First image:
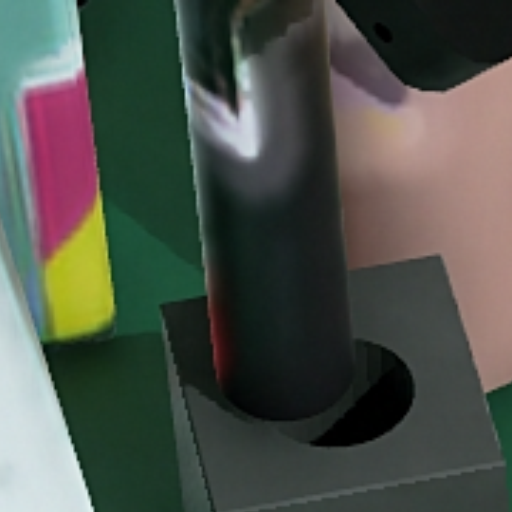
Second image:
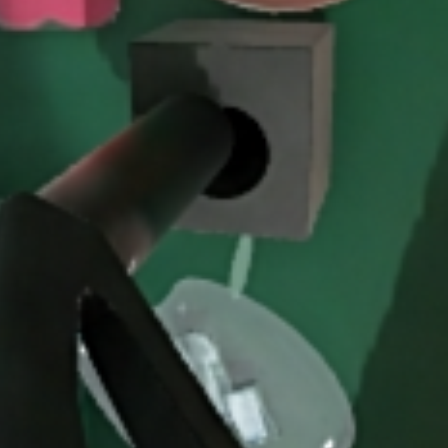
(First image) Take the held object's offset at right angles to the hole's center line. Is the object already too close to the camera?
No
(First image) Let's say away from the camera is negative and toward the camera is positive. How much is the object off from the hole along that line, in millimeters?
-3.0 mm
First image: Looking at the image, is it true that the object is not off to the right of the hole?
Yes
